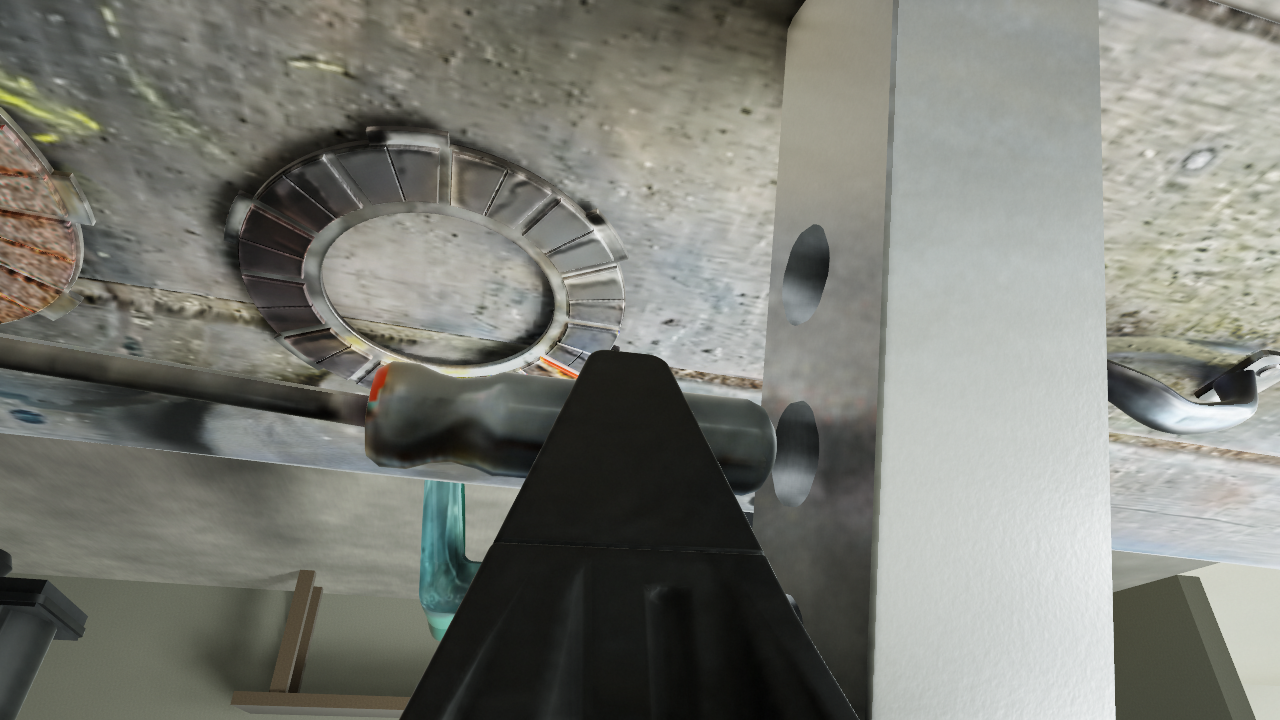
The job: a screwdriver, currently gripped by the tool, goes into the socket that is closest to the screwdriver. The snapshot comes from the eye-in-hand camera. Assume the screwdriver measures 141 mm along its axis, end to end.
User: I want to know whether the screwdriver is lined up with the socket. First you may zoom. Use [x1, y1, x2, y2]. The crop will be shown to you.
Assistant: [370, 180, 890, 700]
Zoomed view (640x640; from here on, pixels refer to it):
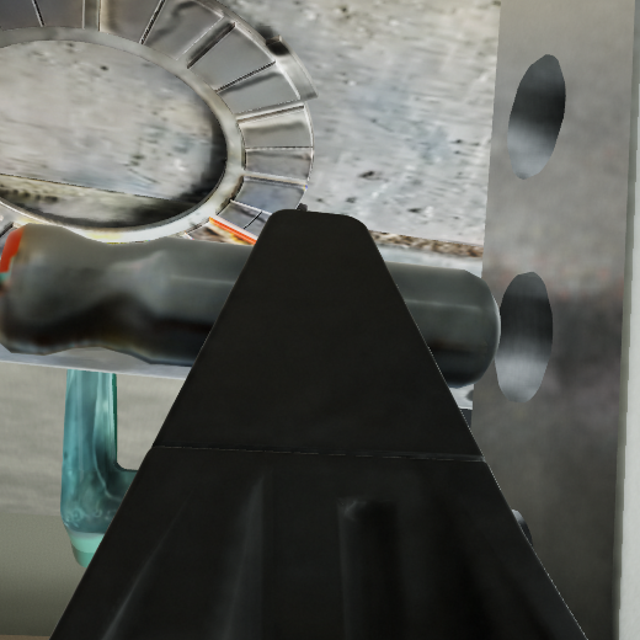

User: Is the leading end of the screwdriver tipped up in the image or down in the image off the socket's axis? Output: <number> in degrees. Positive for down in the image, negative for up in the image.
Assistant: 0
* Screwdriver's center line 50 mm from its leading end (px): [69, 281]
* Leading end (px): [486, 334]
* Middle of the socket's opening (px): [521, 336]

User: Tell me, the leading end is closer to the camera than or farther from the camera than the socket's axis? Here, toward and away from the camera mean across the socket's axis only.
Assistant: Farther

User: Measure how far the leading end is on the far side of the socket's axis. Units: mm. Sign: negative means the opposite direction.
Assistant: 4
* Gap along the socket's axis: 3 mm

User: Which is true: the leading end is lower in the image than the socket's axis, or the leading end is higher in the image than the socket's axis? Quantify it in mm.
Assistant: 0 mm
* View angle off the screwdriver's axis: 68 degrees
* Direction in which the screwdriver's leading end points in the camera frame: [0.97, 0.14, 0.20]
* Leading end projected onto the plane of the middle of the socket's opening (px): [507, 336]
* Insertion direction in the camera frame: [0.96, 0.14, 0.22]

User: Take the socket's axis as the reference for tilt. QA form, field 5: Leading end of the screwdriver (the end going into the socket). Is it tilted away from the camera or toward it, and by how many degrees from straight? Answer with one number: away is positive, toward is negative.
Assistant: -2°

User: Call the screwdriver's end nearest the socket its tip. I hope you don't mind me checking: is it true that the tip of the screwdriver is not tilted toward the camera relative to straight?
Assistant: No
